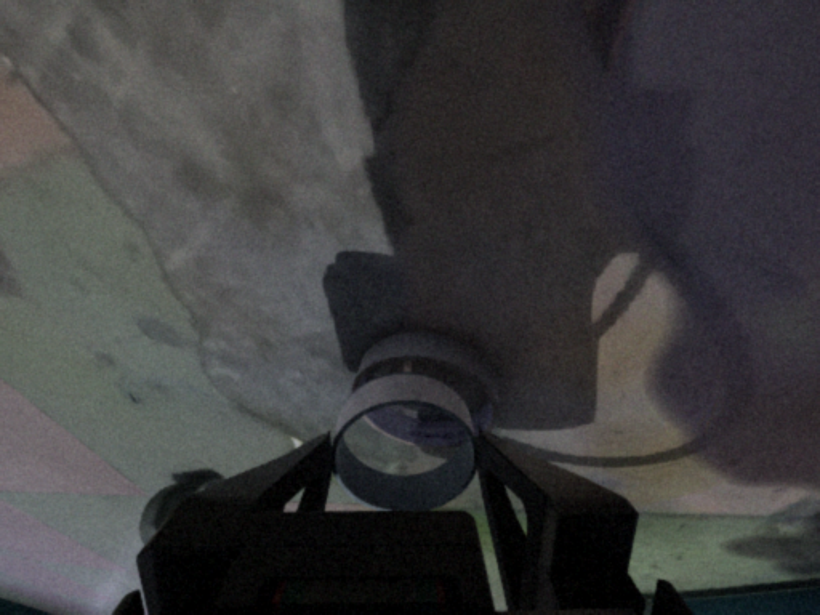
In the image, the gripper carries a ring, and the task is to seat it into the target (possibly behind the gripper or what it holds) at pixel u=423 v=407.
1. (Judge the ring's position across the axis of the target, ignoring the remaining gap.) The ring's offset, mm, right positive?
-6.8 mm

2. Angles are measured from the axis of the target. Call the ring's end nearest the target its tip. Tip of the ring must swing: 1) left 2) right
2

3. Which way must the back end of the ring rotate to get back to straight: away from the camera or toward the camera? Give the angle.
Away from the camera, 18°

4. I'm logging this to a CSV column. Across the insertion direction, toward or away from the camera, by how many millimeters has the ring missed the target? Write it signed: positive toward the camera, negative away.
5.2
